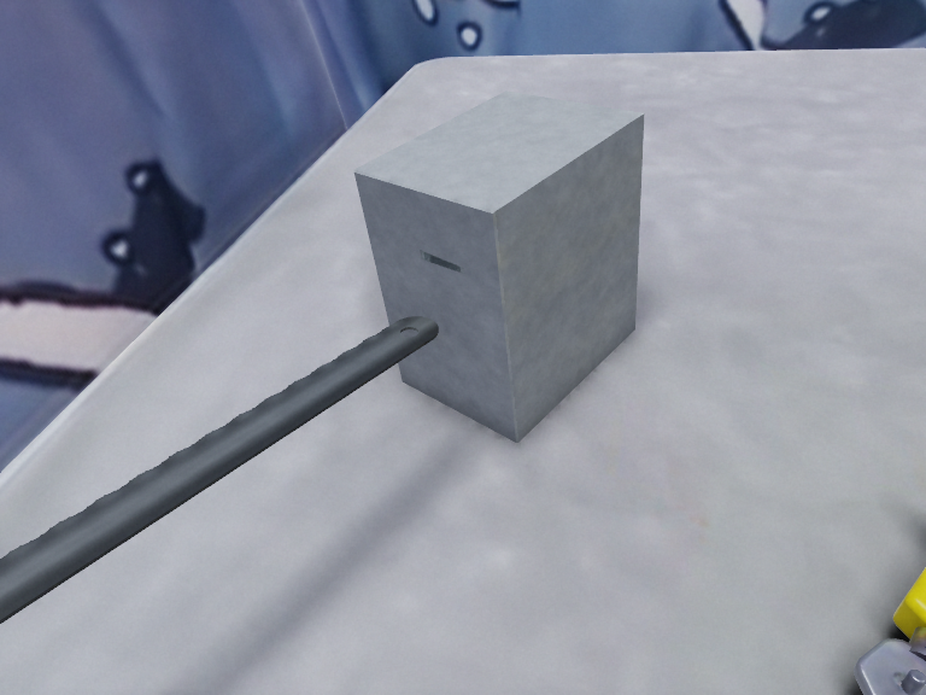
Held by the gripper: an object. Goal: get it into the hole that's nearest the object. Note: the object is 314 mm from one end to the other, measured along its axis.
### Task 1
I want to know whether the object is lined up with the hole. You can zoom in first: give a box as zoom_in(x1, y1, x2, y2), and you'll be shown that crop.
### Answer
zoom_in(260, 190, 580, 510)
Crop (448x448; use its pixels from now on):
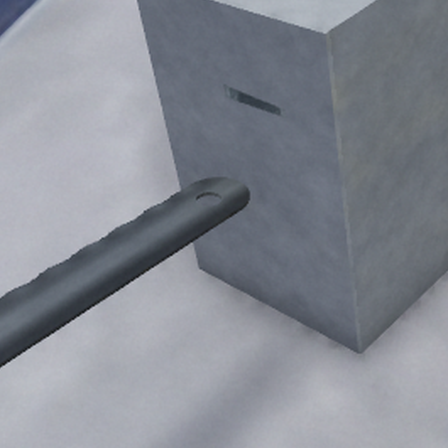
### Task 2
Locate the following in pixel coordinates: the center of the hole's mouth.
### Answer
(254, 103)
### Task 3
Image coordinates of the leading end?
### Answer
(238, 182)
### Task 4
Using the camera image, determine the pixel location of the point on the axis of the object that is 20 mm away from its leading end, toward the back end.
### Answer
(146, 239)
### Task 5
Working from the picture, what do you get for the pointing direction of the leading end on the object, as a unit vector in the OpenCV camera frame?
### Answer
[0.63, -0.44, 0.65]
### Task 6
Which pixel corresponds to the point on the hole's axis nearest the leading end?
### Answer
(195, 143)
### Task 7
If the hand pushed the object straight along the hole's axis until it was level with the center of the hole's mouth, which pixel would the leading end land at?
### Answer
(296, 140)
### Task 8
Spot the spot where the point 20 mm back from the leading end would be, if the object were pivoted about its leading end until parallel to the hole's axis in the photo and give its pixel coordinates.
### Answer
(143, 251)
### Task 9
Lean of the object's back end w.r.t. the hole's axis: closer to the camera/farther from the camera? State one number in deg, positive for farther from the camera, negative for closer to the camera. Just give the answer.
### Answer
-7.4
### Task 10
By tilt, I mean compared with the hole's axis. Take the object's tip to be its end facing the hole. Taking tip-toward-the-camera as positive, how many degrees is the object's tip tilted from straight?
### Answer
-7.4 degrees
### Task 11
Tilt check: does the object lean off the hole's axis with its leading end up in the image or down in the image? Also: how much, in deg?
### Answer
3.5 degrees down
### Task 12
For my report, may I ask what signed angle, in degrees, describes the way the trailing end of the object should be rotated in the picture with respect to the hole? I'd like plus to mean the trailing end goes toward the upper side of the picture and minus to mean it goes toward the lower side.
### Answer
-3.5°
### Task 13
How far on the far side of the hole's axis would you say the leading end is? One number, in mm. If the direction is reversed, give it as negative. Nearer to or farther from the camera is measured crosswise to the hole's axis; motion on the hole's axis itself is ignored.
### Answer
-4
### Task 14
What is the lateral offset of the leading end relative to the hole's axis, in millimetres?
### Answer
10
